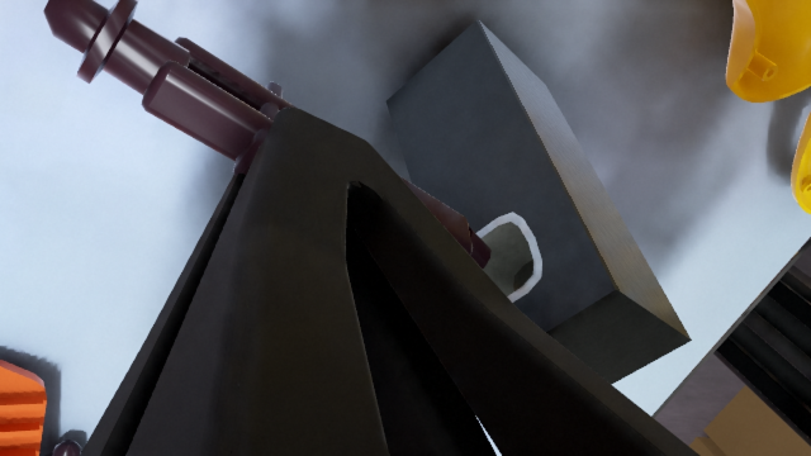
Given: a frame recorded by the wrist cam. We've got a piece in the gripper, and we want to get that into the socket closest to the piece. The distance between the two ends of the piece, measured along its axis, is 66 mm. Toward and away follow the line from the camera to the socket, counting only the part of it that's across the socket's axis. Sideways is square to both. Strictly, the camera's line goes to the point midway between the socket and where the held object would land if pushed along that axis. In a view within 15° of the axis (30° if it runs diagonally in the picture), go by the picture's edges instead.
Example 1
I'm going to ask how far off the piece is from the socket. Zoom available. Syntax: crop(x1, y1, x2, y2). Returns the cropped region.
crop(380, 170, 590, 380)
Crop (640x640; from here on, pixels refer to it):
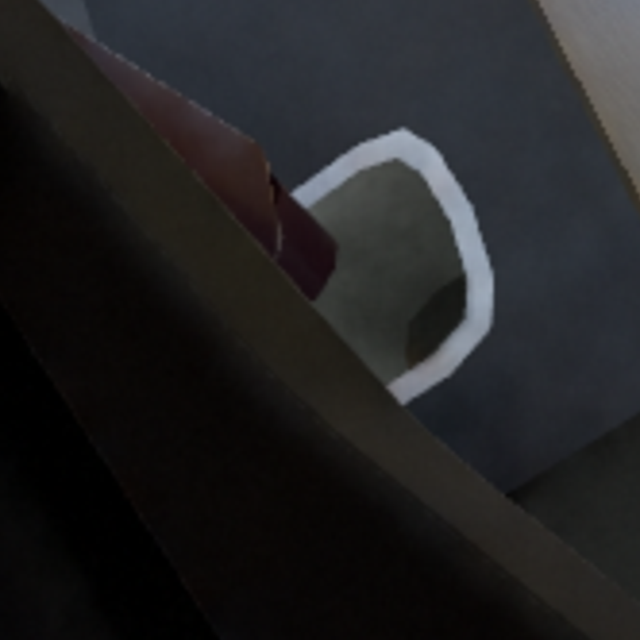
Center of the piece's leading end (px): (299, 276)
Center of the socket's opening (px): (364, 280)
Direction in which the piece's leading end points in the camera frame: [0.77, 0.46, 0.44]
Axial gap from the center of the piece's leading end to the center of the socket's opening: 7.3 mm
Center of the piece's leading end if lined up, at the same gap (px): (284, 232)
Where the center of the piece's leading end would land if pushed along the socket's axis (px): (380, 322)
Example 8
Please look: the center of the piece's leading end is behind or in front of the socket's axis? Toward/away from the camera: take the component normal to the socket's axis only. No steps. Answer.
In front
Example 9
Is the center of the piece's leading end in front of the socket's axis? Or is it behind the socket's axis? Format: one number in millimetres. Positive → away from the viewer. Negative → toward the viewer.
-2.4
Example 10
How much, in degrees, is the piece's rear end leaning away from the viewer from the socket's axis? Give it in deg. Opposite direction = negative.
15
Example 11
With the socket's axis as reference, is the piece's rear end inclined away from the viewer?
Yes
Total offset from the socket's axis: 2.9 mm
